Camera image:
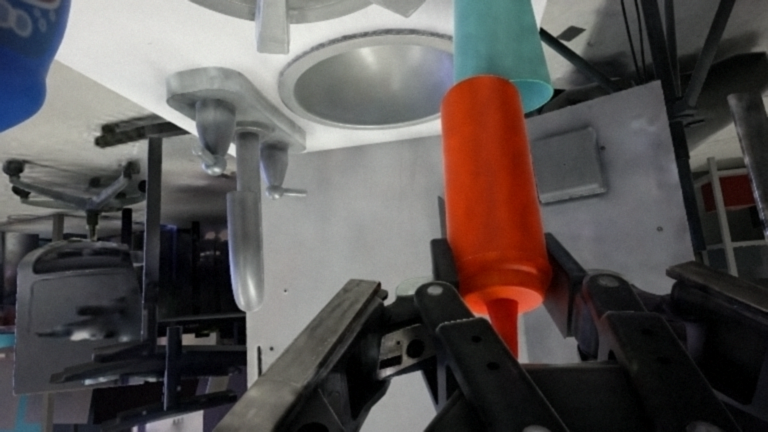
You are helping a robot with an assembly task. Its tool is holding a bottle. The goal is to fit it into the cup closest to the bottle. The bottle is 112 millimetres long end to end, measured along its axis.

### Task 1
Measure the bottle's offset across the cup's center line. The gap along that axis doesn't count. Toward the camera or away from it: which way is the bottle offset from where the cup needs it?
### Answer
Toward
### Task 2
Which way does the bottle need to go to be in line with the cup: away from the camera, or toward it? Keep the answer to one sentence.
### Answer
It needs to go away from the camera.
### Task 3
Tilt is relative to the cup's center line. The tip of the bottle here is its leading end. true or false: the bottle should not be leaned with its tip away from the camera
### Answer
true
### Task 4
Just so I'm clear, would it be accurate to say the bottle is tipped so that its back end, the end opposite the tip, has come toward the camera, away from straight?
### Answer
Yes
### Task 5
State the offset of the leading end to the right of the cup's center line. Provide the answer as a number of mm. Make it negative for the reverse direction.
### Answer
-10
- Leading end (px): (479, 105)
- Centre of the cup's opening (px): (502, 102)
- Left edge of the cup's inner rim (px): (456, 110)
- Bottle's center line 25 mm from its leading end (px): (484, 147)
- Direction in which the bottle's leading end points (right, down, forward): [0.04, -0.85, 0.53]
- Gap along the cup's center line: 11 mm
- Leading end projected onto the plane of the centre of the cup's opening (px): (477, 82)
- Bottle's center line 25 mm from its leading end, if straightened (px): (486, 159)
